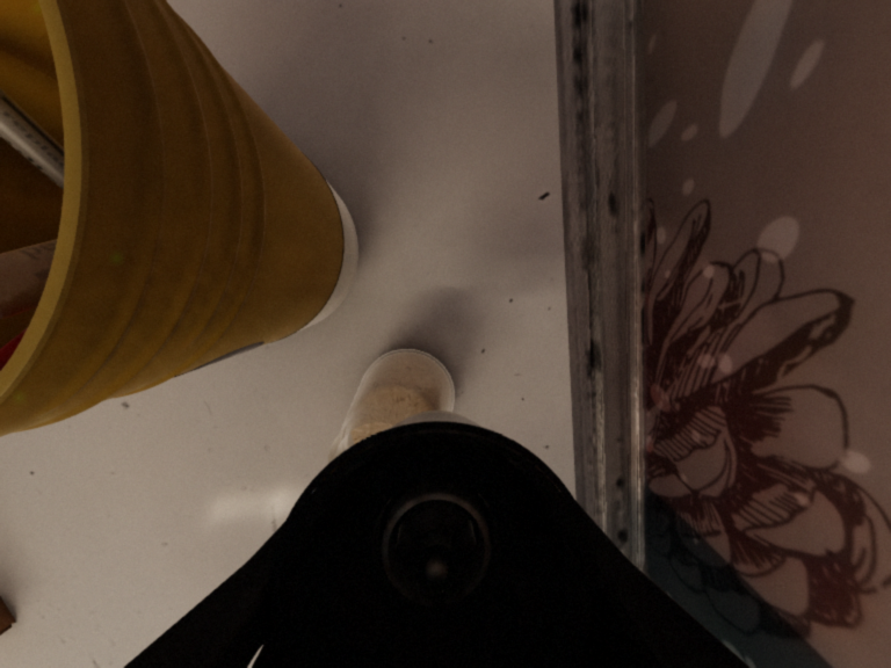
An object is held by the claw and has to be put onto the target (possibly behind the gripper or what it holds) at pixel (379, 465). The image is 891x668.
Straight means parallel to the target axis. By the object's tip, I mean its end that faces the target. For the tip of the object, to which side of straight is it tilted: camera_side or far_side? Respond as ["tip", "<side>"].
["tip", "far_side"]
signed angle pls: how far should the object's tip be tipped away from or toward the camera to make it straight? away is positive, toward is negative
-11°
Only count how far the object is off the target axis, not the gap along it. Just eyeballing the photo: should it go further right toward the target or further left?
It should go further left.
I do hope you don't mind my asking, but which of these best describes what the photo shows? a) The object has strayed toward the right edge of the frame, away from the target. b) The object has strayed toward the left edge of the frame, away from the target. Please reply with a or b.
a
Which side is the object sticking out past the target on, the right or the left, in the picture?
right
